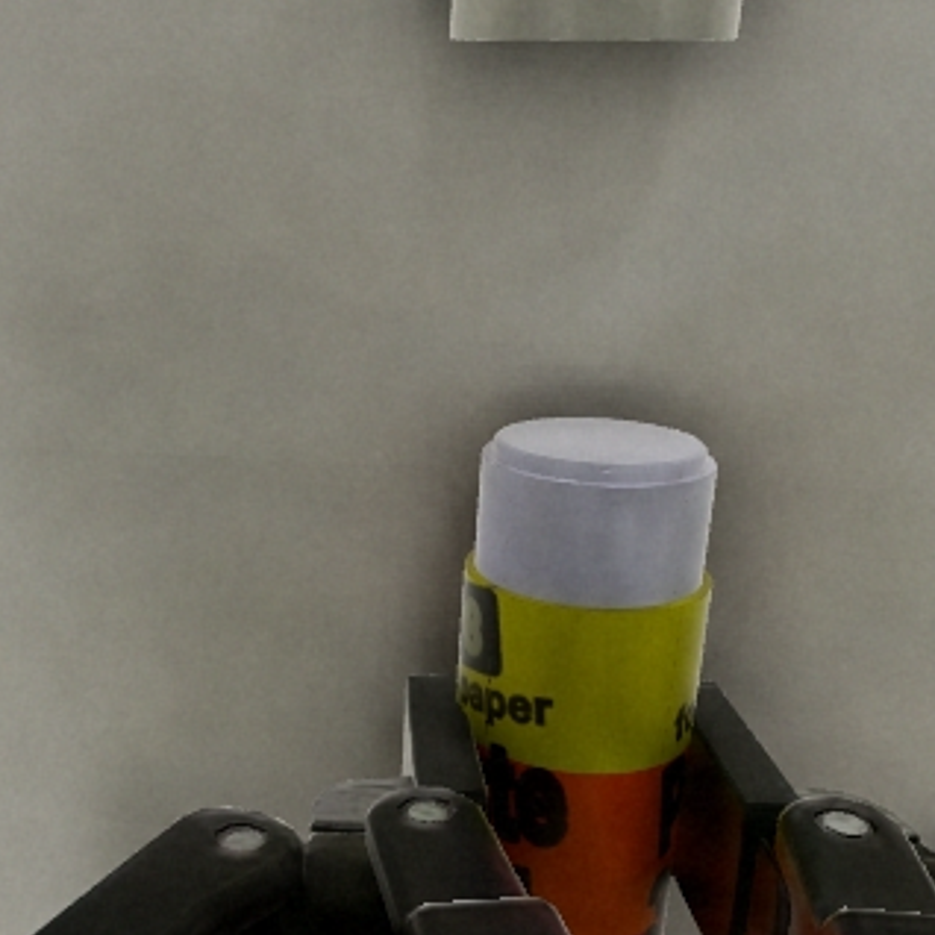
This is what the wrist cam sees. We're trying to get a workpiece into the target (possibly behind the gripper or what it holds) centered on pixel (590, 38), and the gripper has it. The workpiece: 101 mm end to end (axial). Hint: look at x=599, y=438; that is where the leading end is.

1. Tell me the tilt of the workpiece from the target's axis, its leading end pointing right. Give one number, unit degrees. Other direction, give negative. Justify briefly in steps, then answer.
Leading end at x=599, y=438
50 mm back along its center line: x=561, y=813
If it were straight, that would be at x=561, y=800
The difference has a component of 1.8 px right
At about 7.76 px/mm, that's 1.8 / 7.76 = 0.2 mm
Its tail end leans asin(0.2 / 50) = 0° that way
=> 0
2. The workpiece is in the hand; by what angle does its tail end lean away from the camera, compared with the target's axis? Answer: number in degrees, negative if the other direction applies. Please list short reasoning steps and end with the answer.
Leading end at x=599, y=438
50 mm back along its center line: x=561, y=813
If it were straight, that would be at x=561, y=800
The difference has a component of 14.1 px toward the camera
At about 4.18 px/mm, that's 14.1 / 4.18 = 3.4 mm
Its tail end leans asin(3.4 / 50) = 4° that way, so its leading end points away from the camera
=> -4
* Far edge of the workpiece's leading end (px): x=599, y=416
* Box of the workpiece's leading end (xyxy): [493, 415, 709, 465]
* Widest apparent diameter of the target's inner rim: 267 px
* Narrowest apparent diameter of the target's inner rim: 6 px
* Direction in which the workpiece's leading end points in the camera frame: [0.01, -0.93, -0.37]
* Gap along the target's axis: 42.2 mm
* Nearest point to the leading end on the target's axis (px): x=555, y=431
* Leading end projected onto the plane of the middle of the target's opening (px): x=641, y=39
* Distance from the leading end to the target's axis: 5.5 mm
